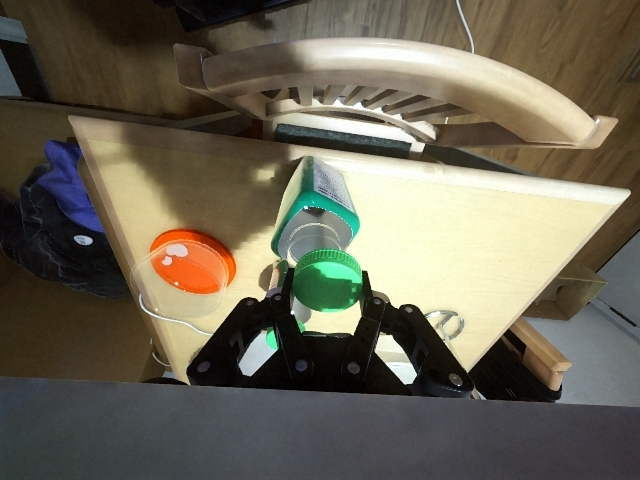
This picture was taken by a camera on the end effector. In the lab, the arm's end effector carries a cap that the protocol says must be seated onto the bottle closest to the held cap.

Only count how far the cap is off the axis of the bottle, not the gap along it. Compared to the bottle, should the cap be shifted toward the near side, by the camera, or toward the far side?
Toward the near side, 3.8 mm.
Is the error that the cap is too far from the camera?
Yes
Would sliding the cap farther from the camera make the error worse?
Yes
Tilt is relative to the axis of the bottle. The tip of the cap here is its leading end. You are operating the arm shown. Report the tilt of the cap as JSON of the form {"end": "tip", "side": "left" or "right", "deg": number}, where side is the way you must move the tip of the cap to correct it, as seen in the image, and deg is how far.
{"end": "tip", "side": "left", "deg": 5}
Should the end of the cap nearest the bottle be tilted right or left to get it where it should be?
left
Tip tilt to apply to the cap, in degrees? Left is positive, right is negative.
+5°
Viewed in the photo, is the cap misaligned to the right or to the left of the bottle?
Right
